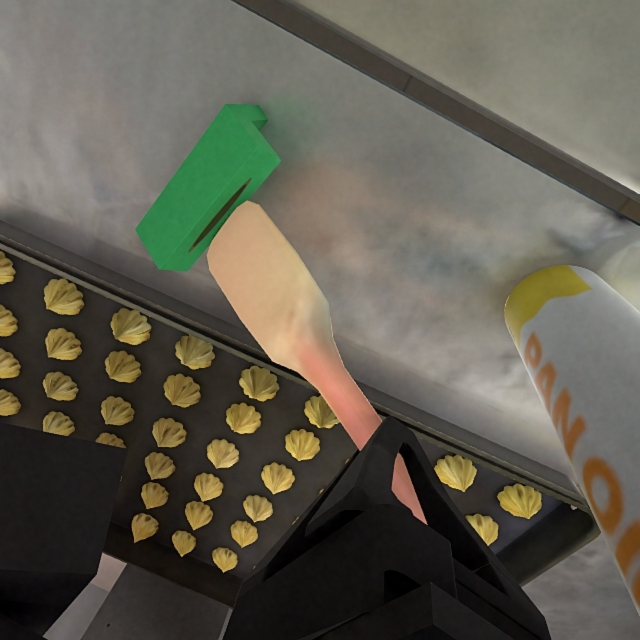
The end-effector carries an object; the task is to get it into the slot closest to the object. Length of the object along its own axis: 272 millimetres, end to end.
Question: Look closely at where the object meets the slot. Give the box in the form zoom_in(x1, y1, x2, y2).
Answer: zoom_in(160, 150, 500, 490)
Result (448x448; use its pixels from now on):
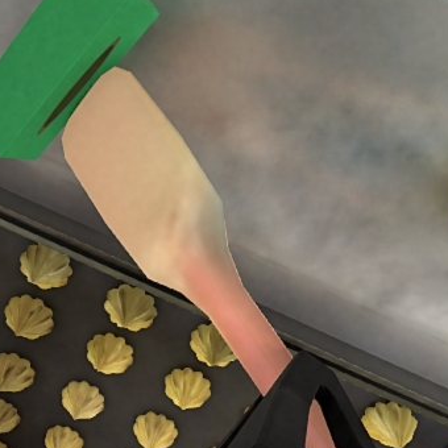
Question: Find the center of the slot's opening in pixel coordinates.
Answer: (76, 88)
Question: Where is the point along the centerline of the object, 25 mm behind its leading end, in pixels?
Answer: (110, 136)
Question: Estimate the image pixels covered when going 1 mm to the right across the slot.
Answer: 2.3
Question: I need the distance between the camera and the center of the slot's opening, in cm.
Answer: 23.5 cm
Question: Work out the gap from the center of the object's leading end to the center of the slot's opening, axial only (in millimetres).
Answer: 4 mm
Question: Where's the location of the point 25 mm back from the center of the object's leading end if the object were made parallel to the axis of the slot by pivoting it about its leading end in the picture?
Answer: (113, 141)
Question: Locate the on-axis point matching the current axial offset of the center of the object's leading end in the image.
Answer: (81, 94)
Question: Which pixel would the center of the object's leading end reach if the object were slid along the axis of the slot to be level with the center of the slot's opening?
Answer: (80, 92)
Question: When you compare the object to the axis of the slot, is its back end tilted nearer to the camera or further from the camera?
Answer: Nearer
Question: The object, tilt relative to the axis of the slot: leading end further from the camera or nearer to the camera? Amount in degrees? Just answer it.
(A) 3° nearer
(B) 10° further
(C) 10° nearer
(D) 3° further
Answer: B
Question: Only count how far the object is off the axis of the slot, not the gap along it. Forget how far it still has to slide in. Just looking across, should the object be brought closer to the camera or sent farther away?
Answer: closer
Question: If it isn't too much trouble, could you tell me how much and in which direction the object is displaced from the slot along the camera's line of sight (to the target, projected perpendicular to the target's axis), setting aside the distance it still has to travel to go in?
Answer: 4 mm away from the camera
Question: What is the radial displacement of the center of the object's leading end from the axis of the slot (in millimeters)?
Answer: 4 mm
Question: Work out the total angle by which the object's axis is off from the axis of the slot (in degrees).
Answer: 10°
